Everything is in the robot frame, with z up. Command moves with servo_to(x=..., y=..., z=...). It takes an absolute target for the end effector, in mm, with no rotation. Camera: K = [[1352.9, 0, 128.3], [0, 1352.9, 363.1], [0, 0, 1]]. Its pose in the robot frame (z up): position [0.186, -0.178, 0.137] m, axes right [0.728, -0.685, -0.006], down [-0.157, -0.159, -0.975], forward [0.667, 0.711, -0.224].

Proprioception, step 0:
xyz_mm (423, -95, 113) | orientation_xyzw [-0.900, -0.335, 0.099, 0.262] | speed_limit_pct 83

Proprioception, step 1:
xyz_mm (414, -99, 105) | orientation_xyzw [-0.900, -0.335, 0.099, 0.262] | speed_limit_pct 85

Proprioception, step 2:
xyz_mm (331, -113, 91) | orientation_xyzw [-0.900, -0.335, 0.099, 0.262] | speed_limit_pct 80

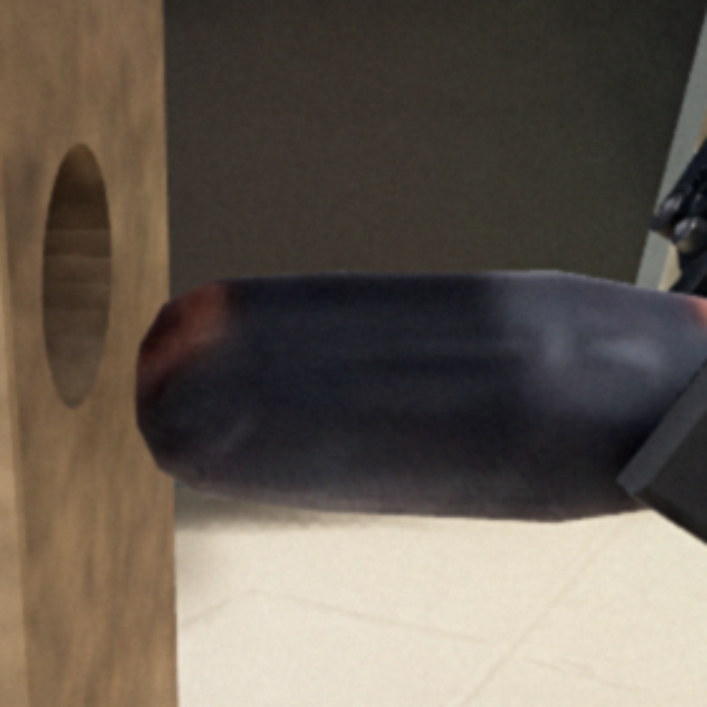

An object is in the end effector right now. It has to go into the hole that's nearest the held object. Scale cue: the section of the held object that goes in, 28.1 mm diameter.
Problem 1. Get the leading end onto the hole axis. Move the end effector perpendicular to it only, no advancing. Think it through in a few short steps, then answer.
Now at (331, -113, 91)
Move by (-4, -3, 14)
x: 331 - 4 = 327
y: -113 - 3 = -116
z: 91 + 14 = 105
=> servo_to(x=327, y=-116, z=105)

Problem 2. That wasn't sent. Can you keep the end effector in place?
servo_to(x=331, y=-113, z=91)

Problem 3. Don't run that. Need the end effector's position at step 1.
(414, -99, 105)

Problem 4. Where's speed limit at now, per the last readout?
80%
